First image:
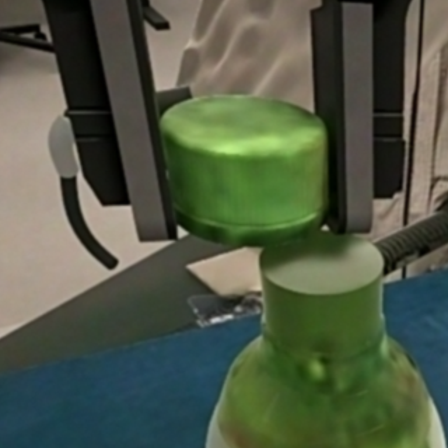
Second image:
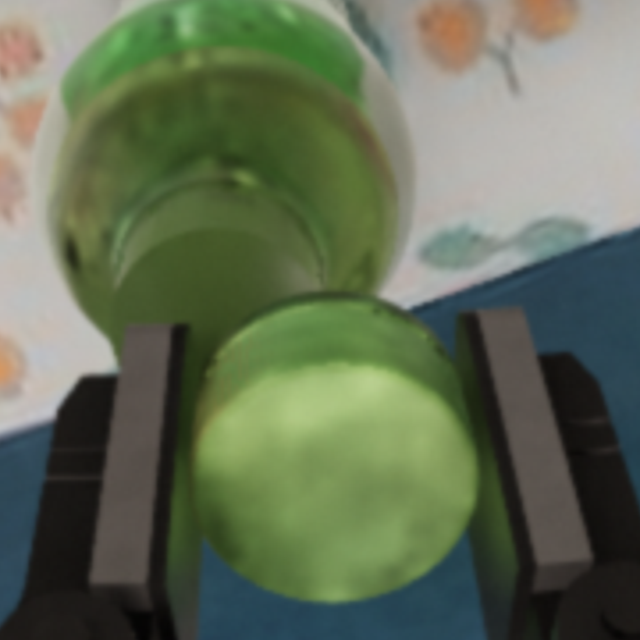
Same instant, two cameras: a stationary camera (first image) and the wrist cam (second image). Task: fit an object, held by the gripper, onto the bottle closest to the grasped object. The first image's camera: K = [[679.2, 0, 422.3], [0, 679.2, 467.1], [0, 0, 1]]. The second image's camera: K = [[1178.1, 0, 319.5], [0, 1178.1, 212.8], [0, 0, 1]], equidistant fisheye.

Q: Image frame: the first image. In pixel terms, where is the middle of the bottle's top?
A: (321, 259)
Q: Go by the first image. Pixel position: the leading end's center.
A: (251, 210)
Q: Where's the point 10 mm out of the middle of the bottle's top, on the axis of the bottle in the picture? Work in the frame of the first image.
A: (320, 212)
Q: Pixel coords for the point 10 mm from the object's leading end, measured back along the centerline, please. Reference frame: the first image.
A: (247, 159)
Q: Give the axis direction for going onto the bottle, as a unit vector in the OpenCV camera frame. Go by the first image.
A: [-0.07, 0.69, 0.72]
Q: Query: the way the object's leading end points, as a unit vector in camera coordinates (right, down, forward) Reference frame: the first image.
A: [-0.11, 0.70, 0.71]
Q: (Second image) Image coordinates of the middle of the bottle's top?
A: (216, 331)
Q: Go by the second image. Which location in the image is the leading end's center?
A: (329, 412)
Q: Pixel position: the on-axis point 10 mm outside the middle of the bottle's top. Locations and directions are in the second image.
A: (214, 369)
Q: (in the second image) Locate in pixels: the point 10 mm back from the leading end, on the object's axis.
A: (332, 458)
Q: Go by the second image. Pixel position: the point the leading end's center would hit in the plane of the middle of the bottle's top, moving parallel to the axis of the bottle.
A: (325, 381)
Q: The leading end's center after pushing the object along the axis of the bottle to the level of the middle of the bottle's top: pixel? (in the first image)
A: (255, 246)
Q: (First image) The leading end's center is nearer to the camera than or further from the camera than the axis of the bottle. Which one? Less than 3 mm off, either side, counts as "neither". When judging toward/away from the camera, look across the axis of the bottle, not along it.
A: further
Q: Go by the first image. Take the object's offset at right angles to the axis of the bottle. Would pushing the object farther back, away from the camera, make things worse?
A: Yes
